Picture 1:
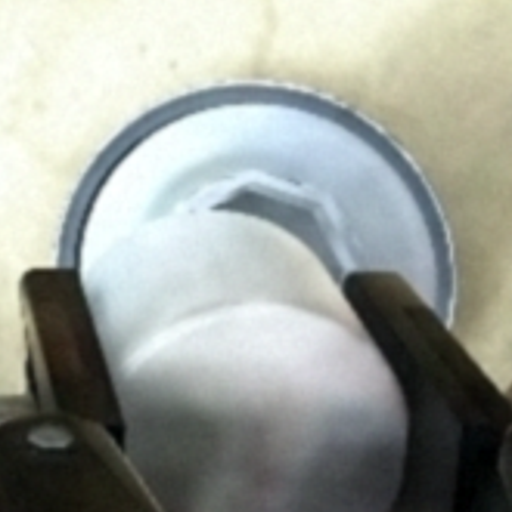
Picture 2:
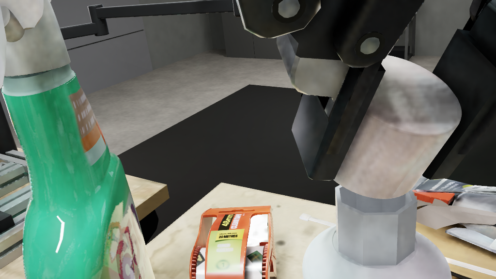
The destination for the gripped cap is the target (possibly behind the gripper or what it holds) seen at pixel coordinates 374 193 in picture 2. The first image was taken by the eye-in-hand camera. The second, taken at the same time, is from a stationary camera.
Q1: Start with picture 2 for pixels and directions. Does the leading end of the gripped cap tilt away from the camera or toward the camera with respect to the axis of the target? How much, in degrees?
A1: Away, 17.6°
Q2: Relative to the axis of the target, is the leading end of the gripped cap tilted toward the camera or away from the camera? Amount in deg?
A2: Away, 17.6°
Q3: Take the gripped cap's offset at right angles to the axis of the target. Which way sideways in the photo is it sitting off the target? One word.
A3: left
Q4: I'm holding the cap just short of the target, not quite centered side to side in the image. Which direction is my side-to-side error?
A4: Leftward.
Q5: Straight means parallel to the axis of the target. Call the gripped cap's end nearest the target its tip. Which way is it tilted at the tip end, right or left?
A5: left
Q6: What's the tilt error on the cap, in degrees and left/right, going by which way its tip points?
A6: 21.2° left
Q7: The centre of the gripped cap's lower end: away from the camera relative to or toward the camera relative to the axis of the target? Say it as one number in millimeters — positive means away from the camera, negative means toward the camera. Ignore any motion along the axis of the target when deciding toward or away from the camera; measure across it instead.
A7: -9.9
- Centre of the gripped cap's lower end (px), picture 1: (201, 337)
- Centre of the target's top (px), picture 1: (259, 273)
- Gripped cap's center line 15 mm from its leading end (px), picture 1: (229, 401)
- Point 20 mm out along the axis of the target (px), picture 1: (263, 273)
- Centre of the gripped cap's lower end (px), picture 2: (364, 155)
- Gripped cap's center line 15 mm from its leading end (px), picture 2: (384, 118)
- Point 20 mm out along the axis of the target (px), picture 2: (374, 139)
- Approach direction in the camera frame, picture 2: [0.11, 0.92, 0.39]
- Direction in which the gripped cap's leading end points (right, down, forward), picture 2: [-0.18, 0.70, 0.69]
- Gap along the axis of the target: 19.0 mm
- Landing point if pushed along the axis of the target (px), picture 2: (364, 209)
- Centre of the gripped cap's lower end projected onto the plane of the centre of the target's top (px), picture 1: (203, 331)
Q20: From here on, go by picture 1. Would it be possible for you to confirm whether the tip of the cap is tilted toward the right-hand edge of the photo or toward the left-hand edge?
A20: It is tilted toward the left-hand edge.
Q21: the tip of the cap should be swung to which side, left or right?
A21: right
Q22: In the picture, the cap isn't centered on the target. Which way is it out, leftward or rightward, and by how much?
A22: Leftward, 7.2 mm
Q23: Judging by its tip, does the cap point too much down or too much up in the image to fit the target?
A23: up
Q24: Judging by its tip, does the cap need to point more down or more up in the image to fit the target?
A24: down
